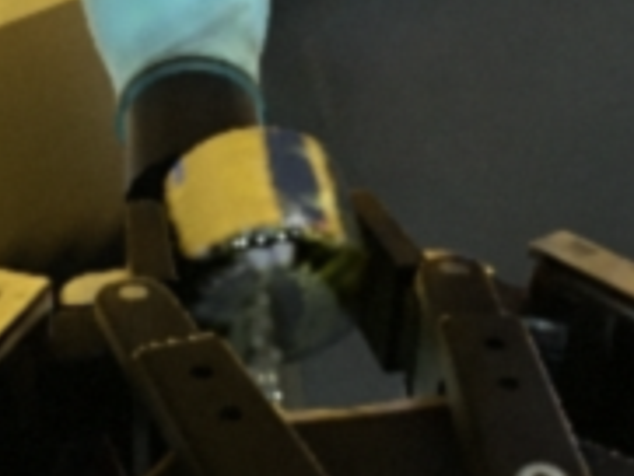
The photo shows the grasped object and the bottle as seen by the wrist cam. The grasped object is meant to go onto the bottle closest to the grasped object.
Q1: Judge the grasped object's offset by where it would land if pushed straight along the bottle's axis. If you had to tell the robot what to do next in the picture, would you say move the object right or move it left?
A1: I'd say move it left.
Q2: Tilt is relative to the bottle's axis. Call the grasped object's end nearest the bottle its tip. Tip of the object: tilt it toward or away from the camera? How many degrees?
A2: Toward, 4.4°
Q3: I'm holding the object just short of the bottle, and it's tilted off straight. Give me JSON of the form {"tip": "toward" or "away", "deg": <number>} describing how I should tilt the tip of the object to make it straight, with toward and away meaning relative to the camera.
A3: {"tip": "toward", "deg": 4.4}
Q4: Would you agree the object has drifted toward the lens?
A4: Yes
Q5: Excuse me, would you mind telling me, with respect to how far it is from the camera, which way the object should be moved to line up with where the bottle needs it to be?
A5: Farther from the camera
